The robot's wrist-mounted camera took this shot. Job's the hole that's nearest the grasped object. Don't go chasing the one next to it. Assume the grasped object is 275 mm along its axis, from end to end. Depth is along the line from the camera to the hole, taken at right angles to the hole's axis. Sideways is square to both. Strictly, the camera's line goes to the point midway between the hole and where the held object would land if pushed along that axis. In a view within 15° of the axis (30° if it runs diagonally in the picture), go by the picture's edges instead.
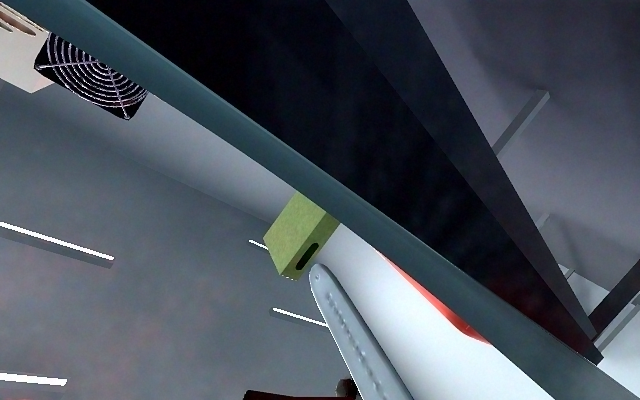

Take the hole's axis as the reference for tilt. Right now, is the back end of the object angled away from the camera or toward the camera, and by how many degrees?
Toward the camera, 3 degrees

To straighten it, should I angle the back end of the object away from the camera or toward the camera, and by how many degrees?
Away from the camera, 3 degrees

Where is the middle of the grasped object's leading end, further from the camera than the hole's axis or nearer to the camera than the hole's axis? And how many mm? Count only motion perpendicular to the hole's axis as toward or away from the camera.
nearer, 4 mm

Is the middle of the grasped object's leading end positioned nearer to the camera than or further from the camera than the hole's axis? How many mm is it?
nearer, 4 mm

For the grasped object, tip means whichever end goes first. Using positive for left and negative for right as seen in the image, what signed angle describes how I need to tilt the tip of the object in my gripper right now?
2°

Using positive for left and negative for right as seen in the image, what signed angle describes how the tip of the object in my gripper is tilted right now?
-2°

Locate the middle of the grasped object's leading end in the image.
(313,267)

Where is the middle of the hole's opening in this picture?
(306,256)

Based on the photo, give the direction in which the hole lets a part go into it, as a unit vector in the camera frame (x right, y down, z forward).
[-0.40, -0.40, 0.83]

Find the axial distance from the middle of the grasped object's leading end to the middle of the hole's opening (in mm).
18 mm

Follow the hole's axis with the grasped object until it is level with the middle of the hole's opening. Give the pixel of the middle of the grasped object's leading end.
(303,253)

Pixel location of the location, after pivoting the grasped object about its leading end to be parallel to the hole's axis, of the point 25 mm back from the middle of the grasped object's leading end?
(329,293)
